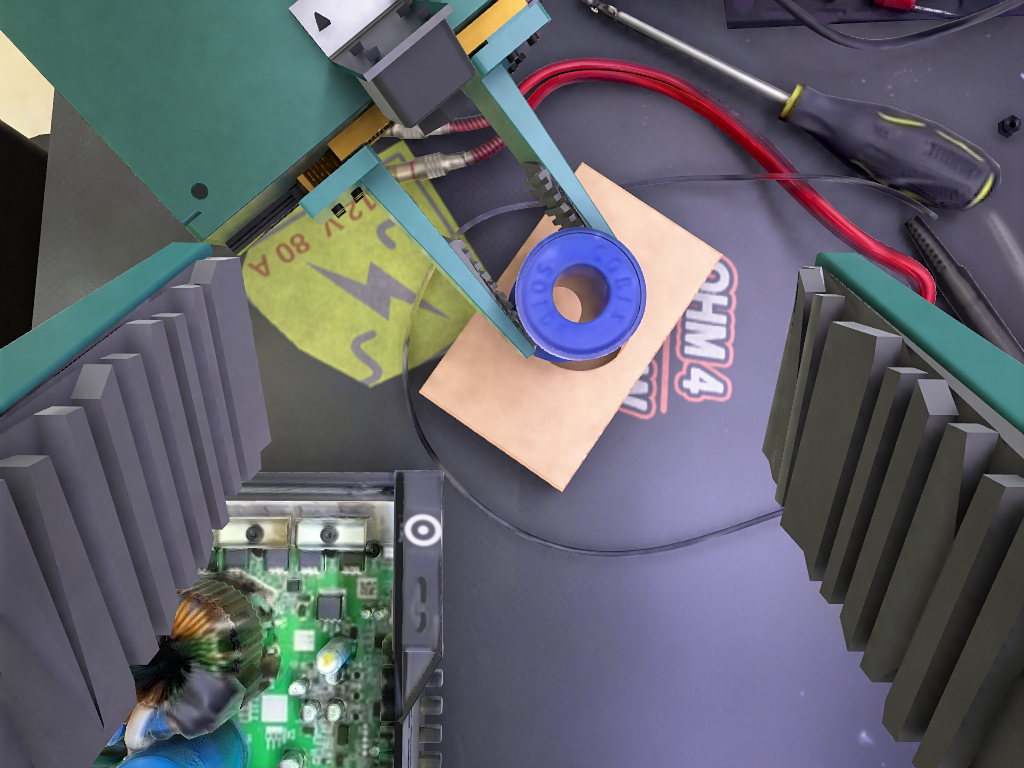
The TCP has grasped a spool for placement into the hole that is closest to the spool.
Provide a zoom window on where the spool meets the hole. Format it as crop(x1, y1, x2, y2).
crop(420, 200, 710, 490)
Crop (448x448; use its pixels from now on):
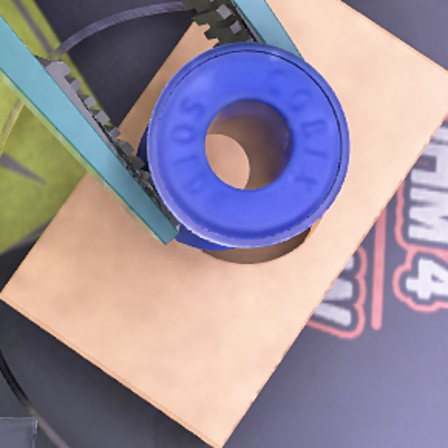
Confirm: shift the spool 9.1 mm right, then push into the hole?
Not yet. Tilt the spool's top 4° left and 8° up in the image, pivoting on its leading end. Then make that move, and push it straight in.
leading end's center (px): (215, 168)
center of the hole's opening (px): (246, 179)
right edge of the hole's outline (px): (331, 179)
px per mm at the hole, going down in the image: 3.8
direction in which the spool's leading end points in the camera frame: [-0.07, -0.02, 1.00]
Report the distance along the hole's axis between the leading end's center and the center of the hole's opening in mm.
Can't tell exactly from nearly end-on: about 11 to 40 mm. A look from the side would help.
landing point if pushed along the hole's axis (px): (210, 183)
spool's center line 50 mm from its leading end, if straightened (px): (231, 113)
